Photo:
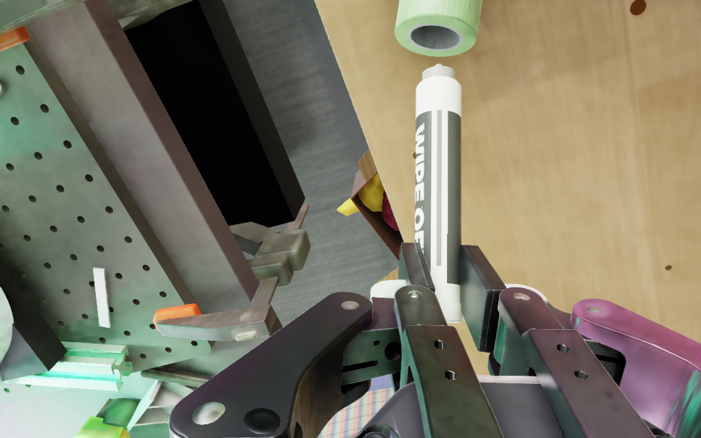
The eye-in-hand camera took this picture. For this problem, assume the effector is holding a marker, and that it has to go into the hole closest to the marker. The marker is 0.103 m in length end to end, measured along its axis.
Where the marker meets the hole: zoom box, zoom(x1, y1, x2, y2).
zoom(280, 0, 590, 310)
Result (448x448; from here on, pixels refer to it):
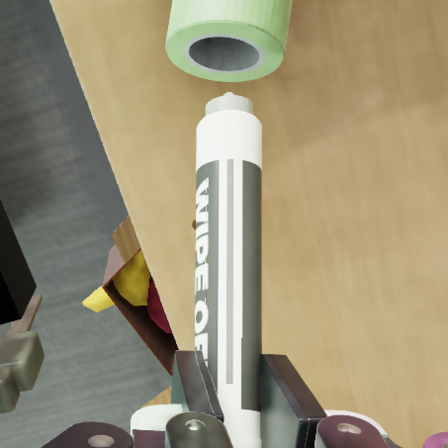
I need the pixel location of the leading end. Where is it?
(229, 92)
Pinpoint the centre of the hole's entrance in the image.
(223, 54)
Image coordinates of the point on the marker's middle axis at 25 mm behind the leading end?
(228, 176)
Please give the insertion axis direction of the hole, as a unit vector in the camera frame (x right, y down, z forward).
[0.16, -0.98, 0.09]
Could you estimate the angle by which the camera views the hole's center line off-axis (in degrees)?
62
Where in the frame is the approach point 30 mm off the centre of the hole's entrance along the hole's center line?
(208, 153)
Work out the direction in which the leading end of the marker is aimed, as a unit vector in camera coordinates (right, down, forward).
[0.04, -0.98, 0.18]
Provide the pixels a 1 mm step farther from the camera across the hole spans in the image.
1.7
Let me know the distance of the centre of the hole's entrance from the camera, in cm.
20.9 cm
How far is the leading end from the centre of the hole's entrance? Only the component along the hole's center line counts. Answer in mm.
13.8 mm
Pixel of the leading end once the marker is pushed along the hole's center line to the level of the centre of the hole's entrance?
(235, 46)
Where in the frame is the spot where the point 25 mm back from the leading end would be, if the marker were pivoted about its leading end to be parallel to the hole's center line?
(216, 178)
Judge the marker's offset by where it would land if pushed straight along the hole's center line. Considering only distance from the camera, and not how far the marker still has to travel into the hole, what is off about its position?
It is too close to the camera
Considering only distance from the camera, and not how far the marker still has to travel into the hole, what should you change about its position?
Move it farther from the camera
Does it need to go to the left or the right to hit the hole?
left
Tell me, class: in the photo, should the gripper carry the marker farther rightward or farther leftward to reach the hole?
It should carry it farther leftward.
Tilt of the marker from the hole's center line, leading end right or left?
left
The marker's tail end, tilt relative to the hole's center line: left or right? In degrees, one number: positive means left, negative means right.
-7
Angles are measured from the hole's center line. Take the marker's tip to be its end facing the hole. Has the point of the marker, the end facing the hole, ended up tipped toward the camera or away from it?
Away from it
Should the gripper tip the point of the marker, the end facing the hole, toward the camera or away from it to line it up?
Toward the camera
